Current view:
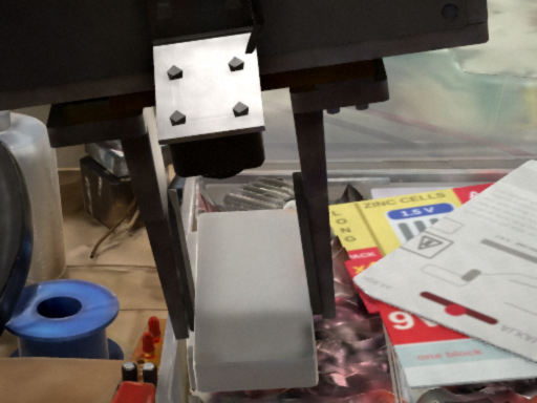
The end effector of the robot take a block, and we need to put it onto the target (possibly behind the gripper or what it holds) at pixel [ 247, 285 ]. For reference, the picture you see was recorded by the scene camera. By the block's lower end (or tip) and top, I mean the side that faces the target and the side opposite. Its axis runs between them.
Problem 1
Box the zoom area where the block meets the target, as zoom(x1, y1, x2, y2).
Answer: zoom(140, 93, 450, 403)
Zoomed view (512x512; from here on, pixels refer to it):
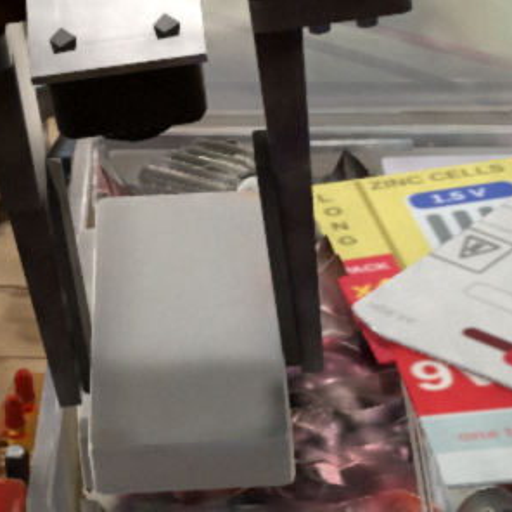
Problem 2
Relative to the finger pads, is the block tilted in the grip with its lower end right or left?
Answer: left
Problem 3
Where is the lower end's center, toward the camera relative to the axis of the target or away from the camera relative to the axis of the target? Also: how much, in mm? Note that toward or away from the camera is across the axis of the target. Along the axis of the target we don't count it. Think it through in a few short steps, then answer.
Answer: Lower end at (190, 353), target at (177, 318)
Gap along the axis ≈ 9.7 mm
Pushed straight on, it lands at (192, 397)
Its miss has a component of 79.7 px toward the camera
Scale that way ≈ 2.65 px/mm
Offset = 79.7 / 2.65 = 30.1 mm
So: toward, 30.1 mm
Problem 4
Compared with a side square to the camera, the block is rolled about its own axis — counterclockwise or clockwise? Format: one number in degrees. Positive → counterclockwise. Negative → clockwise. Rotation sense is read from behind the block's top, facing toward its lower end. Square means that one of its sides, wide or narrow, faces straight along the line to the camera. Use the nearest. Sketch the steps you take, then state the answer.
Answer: Across its lower end, its midline runs from (97, 357) to (284, 349)
Square to the camera, that would run from (97, 358) to (284, 348)
So it's rolled about 1° clockwise
So: -1
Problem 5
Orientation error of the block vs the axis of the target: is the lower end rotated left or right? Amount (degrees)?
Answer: 0 degrees
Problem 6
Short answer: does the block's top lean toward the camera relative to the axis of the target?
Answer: yes
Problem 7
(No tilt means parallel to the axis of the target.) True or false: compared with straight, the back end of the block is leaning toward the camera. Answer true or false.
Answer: true
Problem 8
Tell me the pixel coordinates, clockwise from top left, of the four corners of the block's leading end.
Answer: (100, 238), (275, 231), (295, 486), (93, 494)
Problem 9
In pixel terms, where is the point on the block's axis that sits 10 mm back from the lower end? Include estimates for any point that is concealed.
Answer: (188, 309)
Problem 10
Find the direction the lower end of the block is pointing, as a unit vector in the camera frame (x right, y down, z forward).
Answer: [0.04, 0.86, 0.51]
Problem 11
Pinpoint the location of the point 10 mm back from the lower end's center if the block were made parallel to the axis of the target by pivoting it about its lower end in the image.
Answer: (189, 307)
